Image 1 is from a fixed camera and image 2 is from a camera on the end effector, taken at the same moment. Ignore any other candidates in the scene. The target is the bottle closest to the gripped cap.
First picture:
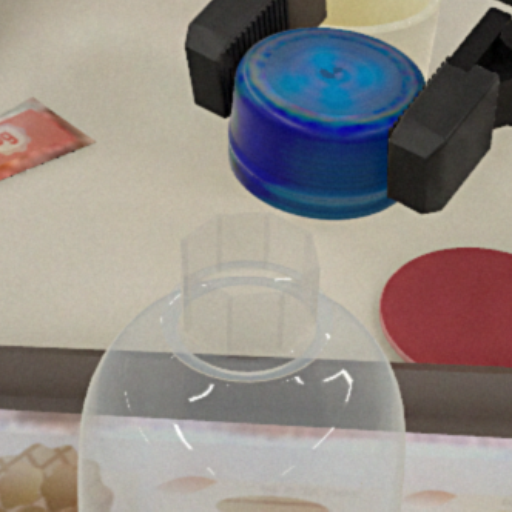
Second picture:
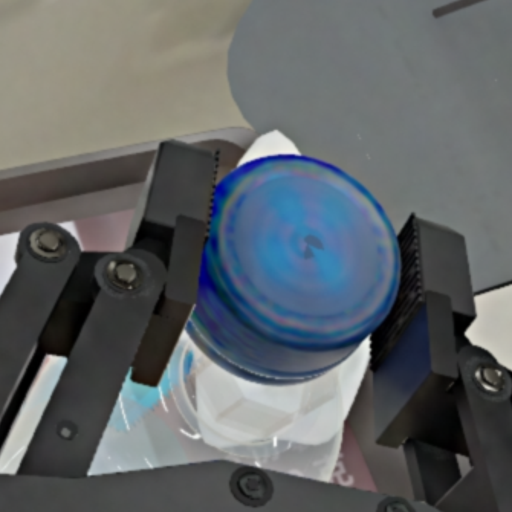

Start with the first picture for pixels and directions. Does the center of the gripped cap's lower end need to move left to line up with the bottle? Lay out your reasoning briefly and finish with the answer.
Leading end at [322, 159], bottle at [249, 254]
Gap along the axis ≈ 25.3 mm
Pushed straight on, it lands at [314, 275]
Its miss has a component of 66.0 px right
Scale that way ≈ 5.58 px/mm
Offset = 66.0 / 5.58 = 11.8 mm
So: Yes

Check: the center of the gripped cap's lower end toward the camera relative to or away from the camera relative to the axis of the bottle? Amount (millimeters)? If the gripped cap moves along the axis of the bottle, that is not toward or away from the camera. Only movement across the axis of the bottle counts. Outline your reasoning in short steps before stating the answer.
The first picture: leading end at [322, 159], bottle at [249, 254]
The second picture: leading end at [268, 290], bottle at [280, 351]
Let g be the gap along the axis, d the offset away from the first picture's camera, and s the offset to the right in the first picture
s ≈ 11.8 mm
In the first picture it looks 15.8 mm out along the axis: 0.77 g + 0.64 d - 0.02 s = 15.8
In the second picture it looks -8.6 mm across the axis (down is positive): 0.96 d - 0.29 s = -8.6
Solving: g = 25.3 mm, d = -5.4 mm
So: Toward, 5.4 mm

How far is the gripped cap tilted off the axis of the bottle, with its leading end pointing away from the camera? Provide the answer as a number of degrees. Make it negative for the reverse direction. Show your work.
Leading end at [322, 159]
10 mm back along its center line: [328, 111]
If it were straight, that would be at [325, 109]
The difference has a component of 1.7 px toward the camera
At about 3.34 px/mm, that's 1.7 / 3.34 = 0.5 mm
Its tail end leans asin(0.5 / 10) = 3° that way, so its leading end points away from the camera
So: 3

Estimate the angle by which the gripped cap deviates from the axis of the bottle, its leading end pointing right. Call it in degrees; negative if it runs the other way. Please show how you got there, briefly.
Leading end at [322, 159]
10 mm back along its center line: [328, 111]
If it were straight, that would be at [325, 109]
The difference has a component of 3.2 px right
At about 6.21 px/mm, that's 3.2 / 6.21 = 0.5 mm
Its tail end leans asin(0.5 / 10) = 3° that way, so its leading end points left
So: -3
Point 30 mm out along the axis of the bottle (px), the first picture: [253, 115]
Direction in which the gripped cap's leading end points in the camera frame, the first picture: [-0.12, 0.79, 0.60]
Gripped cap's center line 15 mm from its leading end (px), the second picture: [302, 250]
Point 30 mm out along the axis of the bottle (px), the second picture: [356, 292]
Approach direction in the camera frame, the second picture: [-0.42, 0.39, 0.82]
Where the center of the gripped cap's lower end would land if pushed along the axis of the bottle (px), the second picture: [212, 341]

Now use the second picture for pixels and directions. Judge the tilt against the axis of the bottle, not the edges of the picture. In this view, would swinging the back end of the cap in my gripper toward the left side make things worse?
Yes

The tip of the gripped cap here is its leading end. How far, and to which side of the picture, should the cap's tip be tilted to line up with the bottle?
4° to the left

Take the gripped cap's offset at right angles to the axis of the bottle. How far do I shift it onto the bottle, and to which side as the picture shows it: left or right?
13.0 mm to the right

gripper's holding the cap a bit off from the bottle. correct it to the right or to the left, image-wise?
to the right
